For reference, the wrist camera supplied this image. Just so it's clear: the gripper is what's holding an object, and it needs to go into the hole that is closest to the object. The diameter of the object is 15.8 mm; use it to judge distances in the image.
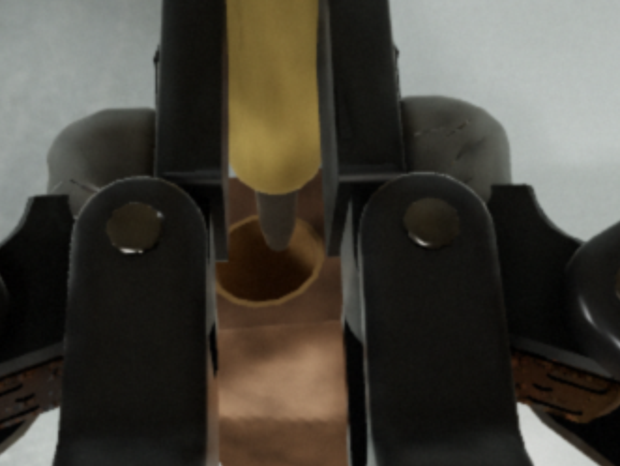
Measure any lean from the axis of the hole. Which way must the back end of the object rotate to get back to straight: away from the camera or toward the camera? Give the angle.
Away from the camera, 1.9°
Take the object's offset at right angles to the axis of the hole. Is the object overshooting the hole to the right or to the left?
right
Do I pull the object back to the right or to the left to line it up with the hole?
left
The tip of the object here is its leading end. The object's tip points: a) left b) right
a
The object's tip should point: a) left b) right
b
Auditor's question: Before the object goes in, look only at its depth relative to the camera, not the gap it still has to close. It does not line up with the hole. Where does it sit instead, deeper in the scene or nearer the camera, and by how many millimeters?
Deeper in the scene, 1.3 mm
